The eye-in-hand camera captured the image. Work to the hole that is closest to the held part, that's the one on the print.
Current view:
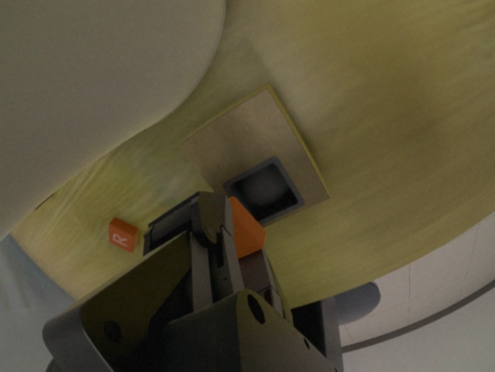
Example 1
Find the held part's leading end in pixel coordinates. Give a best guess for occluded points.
(232, 224)

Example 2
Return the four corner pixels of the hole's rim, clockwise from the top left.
(228, 186), (273, 161), (299, 202), (255, 222)

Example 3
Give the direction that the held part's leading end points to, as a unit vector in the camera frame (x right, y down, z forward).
[0.20, -0.47, 0.86]

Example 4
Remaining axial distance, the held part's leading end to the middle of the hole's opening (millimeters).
20.2 mm

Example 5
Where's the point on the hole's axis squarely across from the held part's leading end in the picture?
(262, 213)

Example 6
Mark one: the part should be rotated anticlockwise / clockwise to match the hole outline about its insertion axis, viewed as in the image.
clockwise

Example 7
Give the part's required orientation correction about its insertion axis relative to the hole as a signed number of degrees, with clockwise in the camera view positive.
6.8°

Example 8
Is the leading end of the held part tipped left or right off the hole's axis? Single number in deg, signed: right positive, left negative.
5.6

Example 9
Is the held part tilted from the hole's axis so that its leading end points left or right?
right

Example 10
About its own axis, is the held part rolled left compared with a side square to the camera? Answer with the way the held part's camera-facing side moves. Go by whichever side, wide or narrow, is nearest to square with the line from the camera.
no

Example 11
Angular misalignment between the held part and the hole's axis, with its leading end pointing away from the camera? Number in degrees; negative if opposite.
0.7

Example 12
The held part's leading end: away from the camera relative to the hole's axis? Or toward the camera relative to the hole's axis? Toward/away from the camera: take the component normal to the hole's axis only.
away

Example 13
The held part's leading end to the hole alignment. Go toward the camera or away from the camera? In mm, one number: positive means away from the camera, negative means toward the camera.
-12.1
